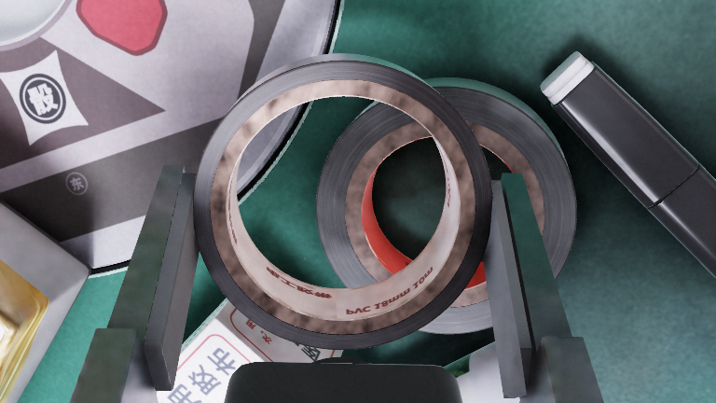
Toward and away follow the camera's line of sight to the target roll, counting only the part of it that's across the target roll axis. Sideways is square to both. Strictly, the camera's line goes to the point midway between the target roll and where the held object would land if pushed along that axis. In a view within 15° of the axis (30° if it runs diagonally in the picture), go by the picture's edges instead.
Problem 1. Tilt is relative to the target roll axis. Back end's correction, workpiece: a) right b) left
b

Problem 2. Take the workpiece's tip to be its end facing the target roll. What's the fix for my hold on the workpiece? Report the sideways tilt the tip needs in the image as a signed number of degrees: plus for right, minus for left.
11°

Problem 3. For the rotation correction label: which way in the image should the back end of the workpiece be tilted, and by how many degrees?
Left, 11°

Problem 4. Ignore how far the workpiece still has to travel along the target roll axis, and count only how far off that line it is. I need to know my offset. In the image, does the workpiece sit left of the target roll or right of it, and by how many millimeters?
Left of it, 24 mm

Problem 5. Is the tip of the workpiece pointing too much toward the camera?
No

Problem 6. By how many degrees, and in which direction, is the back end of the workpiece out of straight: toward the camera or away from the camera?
6°, toward the camera

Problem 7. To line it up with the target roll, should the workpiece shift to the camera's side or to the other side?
the other side
